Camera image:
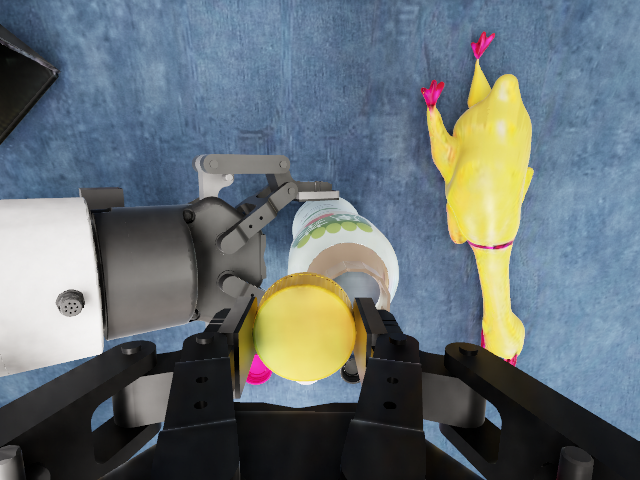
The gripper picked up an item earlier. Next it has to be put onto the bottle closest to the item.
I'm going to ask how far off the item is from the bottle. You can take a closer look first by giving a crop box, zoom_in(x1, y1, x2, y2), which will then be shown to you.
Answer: zoom_in(140, 170, 450, 480)
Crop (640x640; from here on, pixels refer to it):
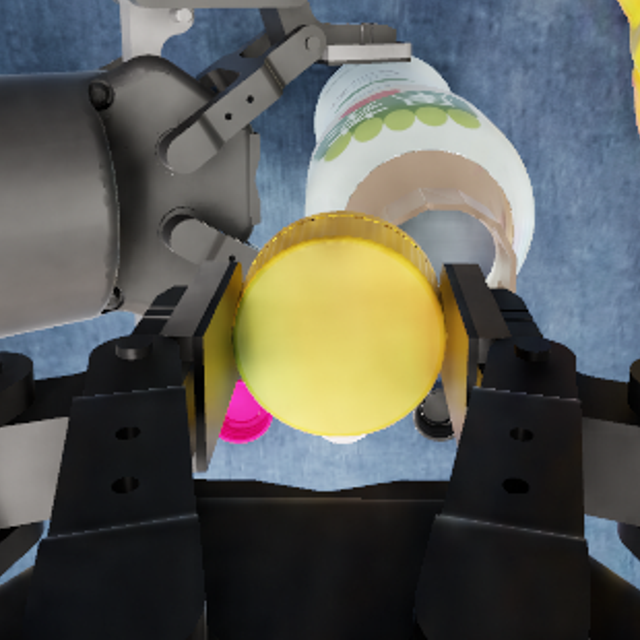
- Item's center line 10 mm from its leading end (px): (340, 325)
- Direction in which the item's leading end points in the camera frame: [-0.01, -0.18, 0.98]
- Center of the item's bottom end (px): (341, 305)

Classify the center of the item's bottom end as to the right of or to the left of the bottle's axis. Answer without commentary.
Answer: Left

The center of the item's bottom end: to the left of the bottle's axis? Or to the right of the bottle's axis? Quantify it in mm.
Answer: 21.8 mm left
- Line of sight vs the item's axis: 22°
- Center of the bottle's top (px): (442, 276)
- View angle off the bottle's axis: 22°
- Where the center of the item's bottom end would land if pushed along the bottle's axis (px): (339, 278)

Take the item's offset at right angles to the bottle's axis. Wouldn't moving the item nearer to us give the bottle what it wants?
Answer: No

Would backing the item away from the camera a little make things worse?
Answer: No
